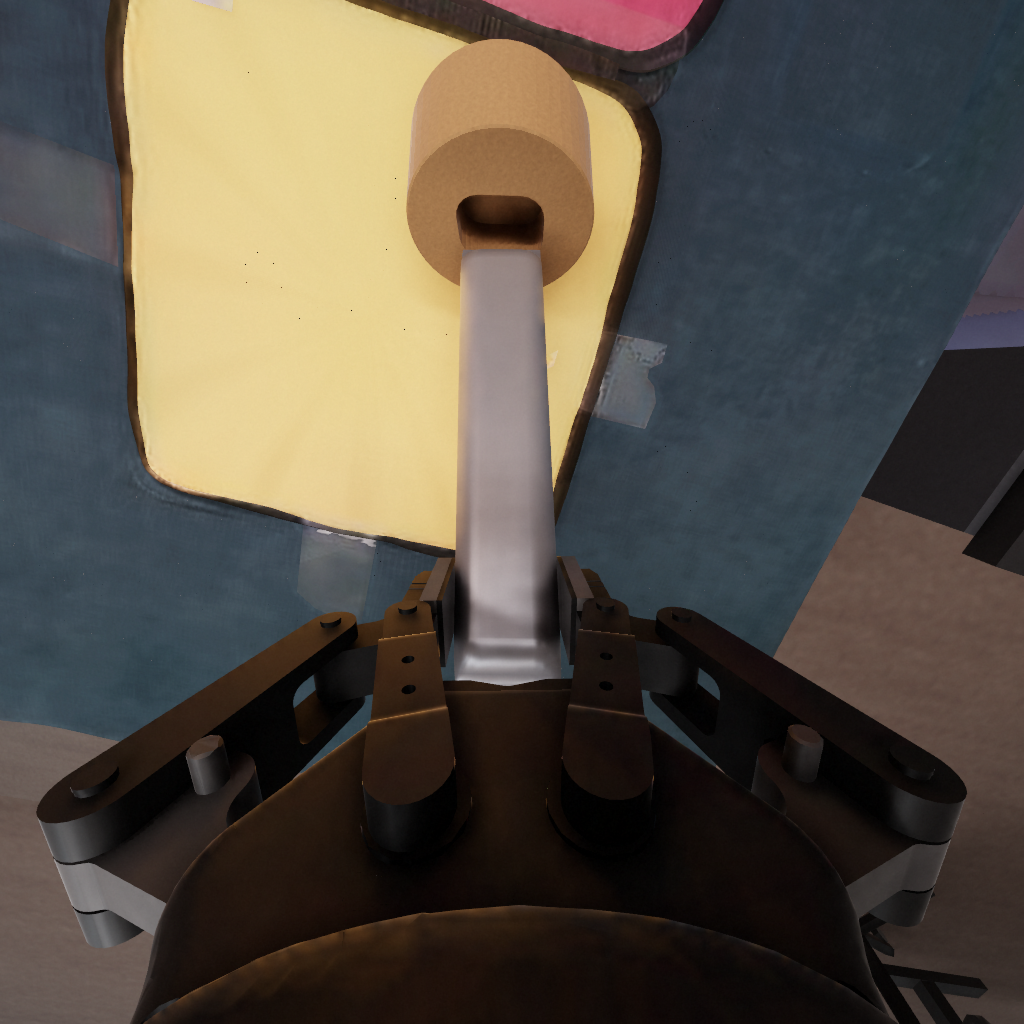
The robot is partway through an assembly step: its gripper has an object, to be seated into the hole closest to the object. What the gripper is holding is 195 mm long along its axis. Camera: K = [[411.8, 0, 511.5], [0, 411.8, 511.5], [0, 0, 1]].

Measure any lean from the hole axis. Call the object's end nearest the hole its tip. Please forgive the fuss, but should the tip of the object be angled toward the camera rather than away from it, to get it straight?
Yes

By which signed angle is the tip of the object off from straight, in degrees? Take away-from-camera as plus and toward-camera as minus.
+3°

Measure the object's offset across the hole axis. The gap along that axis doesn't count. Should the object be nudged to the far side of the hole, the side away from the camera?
No
